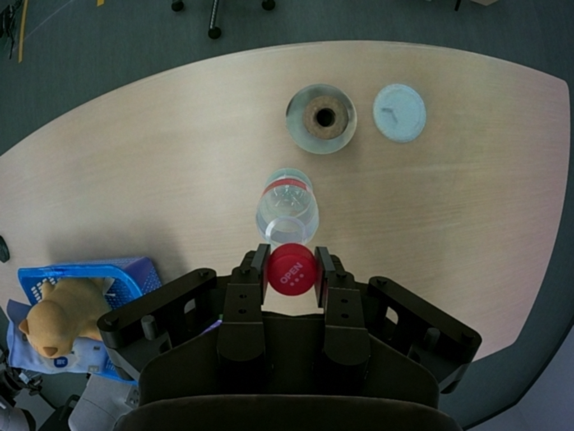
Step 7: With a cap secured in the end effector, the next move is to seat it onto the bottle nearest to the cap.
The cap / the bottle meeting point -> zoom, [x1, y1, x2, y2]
[250, 180, 370, 300]
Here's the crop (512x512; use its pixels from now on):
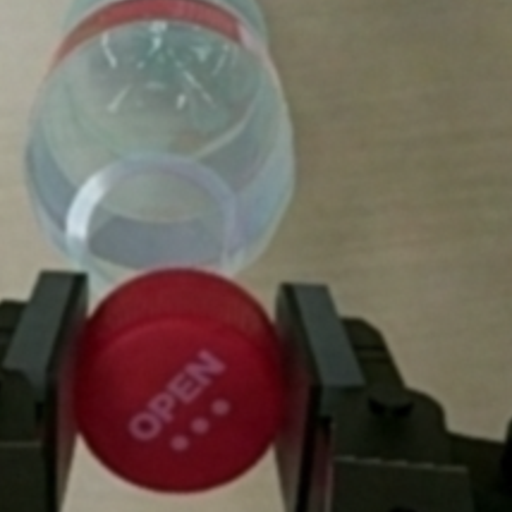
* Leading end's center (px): (179, 359)
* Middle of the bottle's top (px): (155, 238)
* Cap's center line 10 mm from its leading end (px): (178, 393)
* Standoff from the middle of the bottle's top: 40.5 mm
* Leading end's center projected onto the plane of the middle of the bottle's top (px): (179, 241)
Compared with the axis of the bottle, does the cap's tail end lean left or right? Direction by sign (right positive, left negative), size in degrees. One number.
-1
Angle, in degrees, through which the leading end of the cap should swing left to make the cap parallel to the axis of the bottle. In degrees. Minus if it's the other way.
1
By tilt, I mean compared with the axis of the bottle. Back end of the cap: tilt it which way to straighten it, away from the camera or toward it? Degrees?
Away from the camera, 3°
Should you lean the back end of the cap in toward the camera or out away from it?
away
